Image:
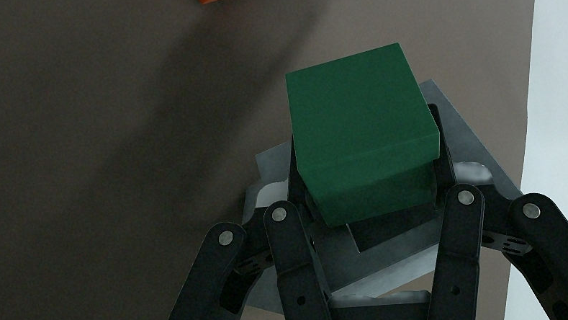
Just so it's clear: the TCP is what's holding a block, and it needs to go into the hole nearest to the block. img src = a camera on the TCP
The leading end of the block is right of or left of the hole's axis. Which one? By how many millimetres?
Left, 6.4 mm
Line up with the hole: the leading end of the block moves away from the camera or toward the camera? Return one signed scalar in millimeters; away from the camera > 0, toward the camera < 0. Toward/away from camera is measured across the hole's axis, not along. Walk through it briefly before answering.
Leading end at (370, 167), hole at (388, 179)
Gap along the axis ≈ 2.1 mm
Pushed straight in, it lands at (371, 170)
Its miss has a component of 13.3 px away from the camera
Scale that way ≈ 1.91 px/mm
Offset = 13.3 / 1.91 = 7.0 mm
Answer: -7.0
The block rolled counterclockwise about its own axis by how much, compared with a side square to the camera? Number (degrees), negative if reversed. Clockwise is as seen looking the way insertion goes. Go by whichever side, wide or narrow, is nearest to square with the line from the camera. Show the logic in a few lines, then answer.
Across its leading end, its midline runs from (320, 181) to (421, 154)
Square to the camera, that would run from (320, 180) to (421, 155)
So it's rolled about 1° counterclockwise
Answer: +1
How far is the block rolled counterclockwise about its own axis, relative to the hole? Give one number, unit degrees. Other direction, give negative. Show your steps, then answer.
Across its leading end, its midline runs from (320, 181) to (421, 154)
Matched to the hole, that would run from (322, 188) to (417, 147)
So it's rolled about 10° clockwise
Answer: -10
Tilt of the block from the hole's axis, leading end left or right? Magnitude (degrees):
Left, 1°
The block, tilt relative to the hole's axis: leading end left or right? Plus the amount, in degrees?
Left, 1°
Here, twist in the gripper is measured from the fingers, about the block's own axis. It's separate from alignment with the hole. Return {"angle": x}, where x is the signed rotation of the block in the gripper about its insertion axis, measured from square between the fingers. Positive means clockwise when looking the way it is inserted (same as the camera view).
{"angle": -9}
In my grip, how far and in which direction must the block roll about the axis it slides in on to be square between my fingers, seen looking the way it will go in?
9° clockwise
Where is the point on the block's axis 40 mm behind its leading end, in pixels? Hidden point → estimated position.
(356, 113)
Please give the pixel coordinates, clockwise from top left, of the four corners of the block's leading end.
(313, 140), (405, 115), (439, 200), (328, 229)
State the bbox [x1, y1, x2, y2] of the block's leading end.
[313, 115, 439, 229]
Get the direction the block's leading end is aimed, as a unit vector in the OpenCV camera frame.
[0.19, 0.60, 0.77]
